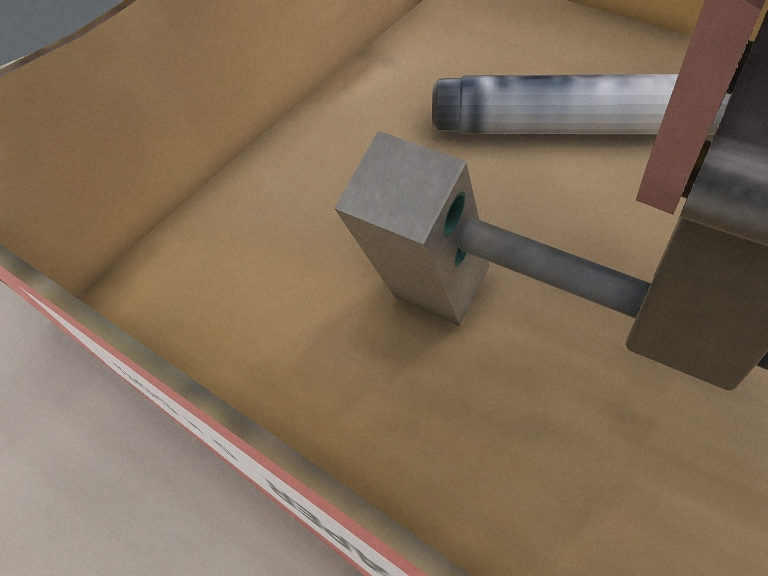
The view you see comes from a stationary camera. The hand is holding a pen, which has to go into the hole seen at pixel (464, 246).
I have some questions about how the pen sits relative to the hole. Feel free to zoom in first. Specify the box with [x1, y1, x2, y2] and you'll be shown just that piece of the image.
[380, 130, 580, 330]
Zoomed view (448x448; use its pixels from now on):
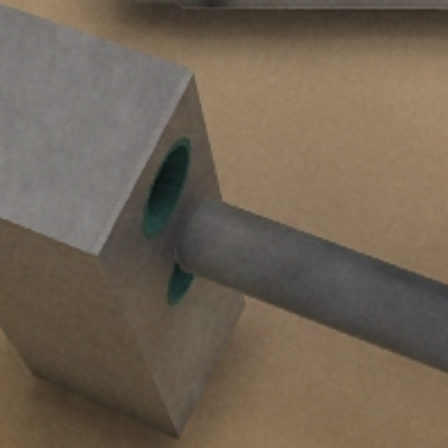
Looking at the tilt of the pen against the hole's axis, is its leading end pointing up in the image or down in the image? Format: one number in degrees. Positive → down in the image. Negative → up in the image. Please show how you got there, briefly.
Leading end at (188, 231)
20 mm back along its center line: (380, 303)
If it were straight, that would be at (379, 305)
The difference has a component of 1.4 px up in the image
At about 10.66 px/mm, that's 1.4 / 10.66 = 0.1 mm
Its rear end leans asin(0.1 / 20) = 0° that way
Final answer: 0
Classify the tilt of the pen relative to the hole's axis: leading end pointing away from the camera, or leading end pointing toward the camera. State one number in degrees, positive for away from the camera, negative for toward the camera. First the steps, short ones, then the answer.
Leading end at (188, 231)
20 mm back along its center line: (380, 303)
If it were straight, that would be at (379, 305)
The difference has a component of 0.4 px away from the camera
At about 1.51 px/mm, that's 0.4 / 1.51 = 0.3 mm
Its rear end leans asin(0.3 / 20) = 1° that way, so its leading end points toward the camera
Final answer: -1
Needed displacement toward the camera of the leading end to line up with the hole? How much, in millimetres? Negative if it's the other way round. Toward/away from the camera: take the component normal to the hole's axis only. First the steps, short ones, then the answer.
Leading end at (188, 231), hole at (188, 261)
Gap along the axis ≈ 0.5 mm
Pushed straight in, it lands at (183, 229)
Its miss has a component of 16.8 px toward the camera
Scale that way ≈ 2.66 px/mm
Offset = 16.8 / 2.66 = 6.3 mm
Final answer: -6.3
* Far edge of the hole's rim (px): (199, 265)
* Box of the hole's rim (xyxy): [170, 223, 207, 299]
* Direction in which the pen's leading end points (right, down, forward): [-0.86, -0.37, 0.34]
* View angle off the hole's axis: 75 degrees
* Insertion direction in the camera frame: [-0.86, -0.38, 0.35]
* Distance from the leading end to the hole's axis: 6.9 mm
